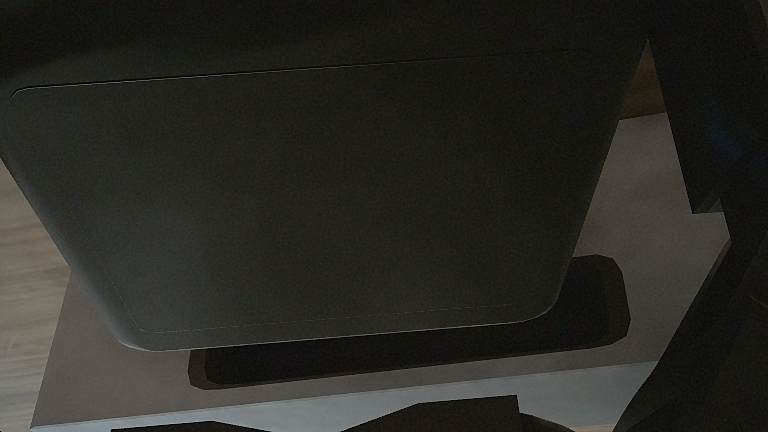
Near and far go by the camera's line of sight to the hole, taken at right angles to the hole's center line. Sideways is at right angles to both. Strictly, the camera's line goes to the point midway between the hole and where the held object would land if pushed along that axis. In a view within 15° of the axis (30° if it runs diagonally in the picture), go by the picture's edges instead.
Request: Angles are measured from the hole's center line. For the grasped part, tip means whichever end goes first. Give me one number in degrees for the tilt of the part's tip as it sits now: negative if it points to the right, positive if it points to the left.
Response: +12°
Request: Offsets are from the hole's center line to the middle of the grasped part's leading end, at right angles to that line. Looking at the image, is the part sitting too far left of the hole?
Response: Yes
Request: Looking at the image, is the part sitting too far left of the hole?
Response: Yes
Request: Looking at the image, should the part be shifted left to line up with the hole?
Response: No
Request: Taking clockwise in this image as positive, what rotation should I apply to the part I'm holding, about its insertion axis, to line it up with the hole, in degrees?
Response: +5°
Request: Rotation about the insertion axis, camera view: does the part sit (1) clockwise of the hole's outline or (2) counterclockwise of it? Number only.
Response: 2
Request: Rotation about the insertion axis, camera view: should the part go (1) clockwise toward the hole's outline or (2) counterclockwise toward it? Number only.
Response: 1
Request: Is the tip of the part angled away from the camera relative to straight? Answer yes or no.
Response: yes
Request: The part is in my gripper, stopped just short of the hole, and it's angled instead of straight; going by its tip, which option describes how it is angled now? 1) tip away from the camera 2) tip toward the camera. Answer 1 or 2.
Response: 1
